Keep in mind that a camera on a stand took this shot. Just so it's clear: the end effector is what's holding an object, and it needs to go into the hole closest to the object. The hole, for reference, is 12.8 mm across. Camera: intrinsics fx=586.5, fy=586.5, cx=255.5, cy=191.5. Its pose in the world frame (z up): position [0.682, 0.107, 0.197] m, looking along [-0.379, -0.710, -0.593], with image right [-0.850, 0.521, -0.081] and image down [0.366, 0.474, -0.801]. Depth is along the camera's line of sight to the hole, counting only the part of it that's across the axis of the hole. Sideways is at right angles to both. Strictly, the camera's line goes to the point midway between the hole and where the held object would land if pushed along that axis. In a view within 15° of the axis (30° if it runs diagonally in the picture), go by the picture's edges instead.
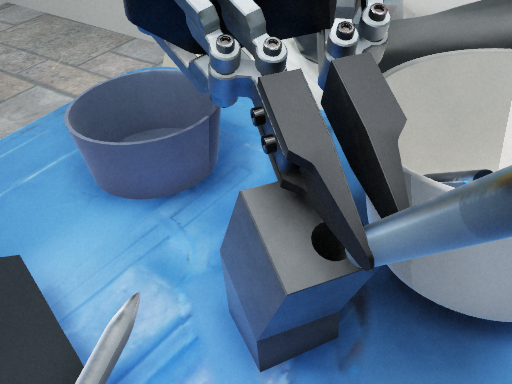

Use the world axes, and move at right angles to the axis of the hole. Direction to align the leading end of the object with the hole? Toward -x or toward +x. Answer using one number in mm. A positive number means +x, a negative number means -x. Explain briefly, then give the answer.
Move to the right ≈ -8.5 mm, along [-0.38, 0.82, -0.43]
Move away from the viewer ≈ -2.3 mm, along [-0.92, -0.35, 0.15]
x: -8.5 × -0.38 + -2.3 × -0.92 = 5.3 mm
Answer: 5.3
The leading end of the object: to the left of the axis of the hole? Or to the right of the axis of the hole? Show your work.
Leading end at [364, 248], hole at [332, 241]
Gap along the axis ≈ 3.7 mm
Pushed straight in, it lands at [360, 253]
Its miss has a component of 29.6 px to the right
Scale that way ≈ 3.48 px/mm
Offset = 29.6 / 3.48 = 8.5 mm
Answer: right
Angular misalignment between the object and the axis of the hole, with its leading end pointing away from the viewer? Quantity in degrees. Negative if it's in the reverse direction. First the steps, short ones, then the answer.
Leading end at [364, 248]
50 mm back along its center line: [446, 222]
If it were straight, that would be at [445, 148]
The difference has a component of 50.3 px toward the viewer
At about 3.59 px/mm, that's 50.3 / 3.59 = 14.0 mm
Its rear end leans asin(14.0 / 50) = 16° that way, so its leading end points away from the viewer
Answer: 16
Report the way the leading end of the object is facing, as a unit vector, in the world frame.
[-0.16, -0.67, -0.72]
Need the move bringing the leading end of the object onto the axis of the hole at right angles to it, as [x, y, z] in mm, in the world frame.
[5.4, -6.1, 3.3]
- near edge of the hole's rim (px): [320, 256]
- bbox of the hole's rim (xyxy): [311, 221, 353, 261]
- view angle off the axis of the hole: 32°
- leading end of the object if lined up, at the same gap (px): [336, 235]
